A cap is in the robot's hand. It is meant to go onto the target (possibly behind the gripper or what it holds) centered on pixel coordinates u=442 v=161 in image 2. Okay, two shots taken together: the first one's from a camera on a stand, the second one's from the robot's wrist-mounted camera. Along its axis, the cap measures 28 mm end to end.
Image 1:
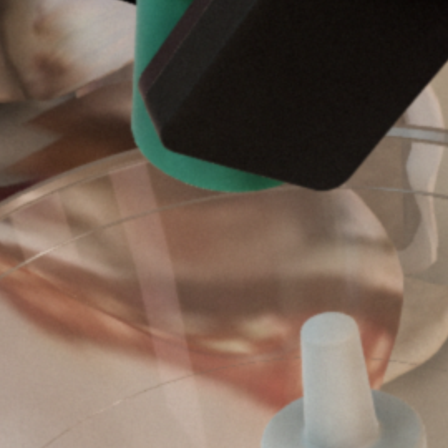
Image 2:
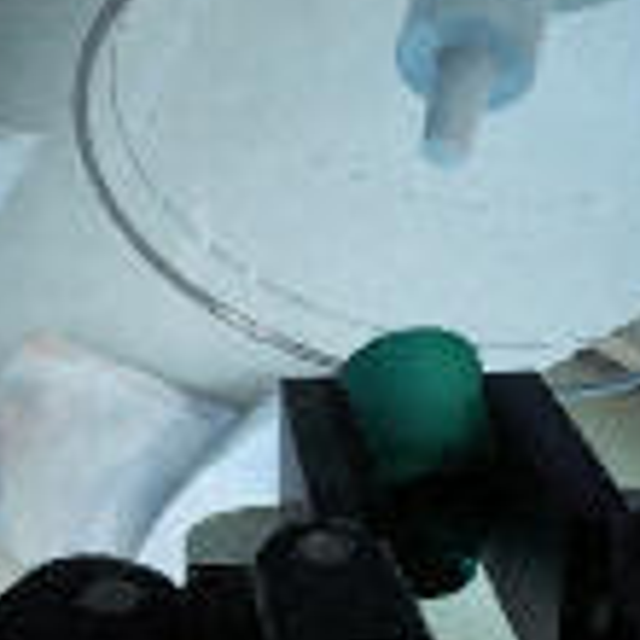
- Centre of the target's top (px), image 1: (328, 317)
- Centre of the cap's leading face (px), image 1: (227, 135)
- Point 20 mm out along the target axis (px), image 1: (310, 150)
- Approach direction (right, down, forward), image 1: [0.16, 0.81, 0.56]
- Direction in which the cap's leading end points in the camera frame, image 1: [-0.05, 0.68, 0.73]
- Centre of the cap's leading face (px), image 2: (406, 372)
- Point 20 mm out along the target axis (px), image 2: (411, 294)
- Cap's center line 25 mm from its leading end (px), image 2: (428, 556)
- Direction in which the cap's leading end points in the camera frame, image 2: [-0.01, -0.78, 0.62]
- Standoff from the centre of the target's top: 25 mm
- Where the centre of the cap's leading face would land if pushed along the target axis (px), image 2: (443, 207)
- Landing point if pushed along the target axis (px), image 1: (255, 347)

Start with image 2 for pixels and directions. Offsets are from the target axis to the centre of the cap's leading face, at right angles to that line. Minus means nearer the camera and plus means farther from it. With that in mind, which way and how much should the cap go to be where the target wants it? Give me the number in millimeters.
-9 mm

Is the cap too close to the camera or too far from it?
Too far

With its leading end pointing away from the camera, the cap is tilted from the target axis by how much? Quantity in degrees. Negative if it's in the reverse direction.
8

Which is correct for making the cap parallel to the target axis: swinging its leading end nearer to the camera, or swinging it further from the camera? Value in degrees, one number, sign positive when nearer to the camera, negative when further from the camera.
8

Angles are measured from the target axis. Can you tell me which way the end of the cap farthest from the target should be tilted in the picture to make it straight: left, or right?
Left

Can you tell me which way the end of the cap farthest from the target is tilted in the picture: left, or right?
Right

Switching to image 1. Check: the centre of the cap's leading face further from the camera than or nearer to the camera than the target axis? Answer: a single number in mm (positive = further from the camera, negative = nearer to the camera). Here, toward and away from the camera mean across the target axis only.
-4

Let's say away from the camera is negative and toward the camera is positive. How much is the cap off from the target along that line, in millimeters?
+4 mm

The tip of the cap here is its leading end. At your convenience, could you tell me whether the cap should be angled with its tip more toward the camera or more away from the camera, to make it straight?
Toward

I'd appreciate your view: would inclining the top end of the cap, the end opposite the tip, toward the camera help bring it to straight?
No
